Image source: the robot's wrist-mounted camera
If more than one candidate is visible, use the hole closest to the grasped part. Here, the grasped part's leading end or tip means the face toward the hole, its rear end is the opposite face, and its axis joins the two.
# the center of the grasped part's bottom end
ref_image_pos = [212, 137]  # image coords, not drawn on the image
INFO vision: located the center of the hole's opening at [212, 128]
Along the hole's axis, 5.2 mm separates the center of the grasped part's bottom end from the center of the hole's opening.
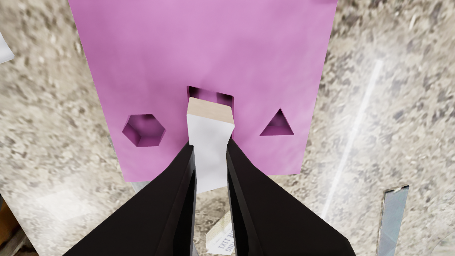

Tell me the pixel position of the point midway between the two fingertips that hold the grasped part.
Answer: [210, 147]
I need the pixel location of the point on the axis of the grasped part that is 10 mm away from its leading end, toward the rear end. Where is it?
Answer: [212, 147]
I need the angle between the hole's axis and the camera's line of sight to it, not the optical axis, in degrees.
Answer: 31
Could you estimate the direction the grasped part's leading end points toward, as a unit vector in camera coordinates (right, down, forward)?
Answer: [-0.07, -0.52, 0.85]
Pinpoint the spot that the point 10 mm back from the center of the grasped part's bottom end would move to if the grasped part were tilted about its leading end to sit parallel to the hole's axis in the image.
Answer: [212, 147]
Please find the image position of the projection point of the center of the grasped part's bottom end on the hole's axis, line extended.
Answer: [212, 133]
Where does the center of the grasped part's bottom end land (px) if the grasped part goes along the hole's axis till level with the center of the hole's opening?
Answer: [212, 132]
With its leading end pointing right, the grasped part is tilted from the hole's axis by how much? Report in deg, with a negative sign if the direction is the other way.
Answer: 0
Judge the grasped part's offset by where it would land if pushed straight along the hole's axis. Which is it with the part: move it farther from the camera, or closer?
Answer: Move it closer to the camera, 2.1 mm.
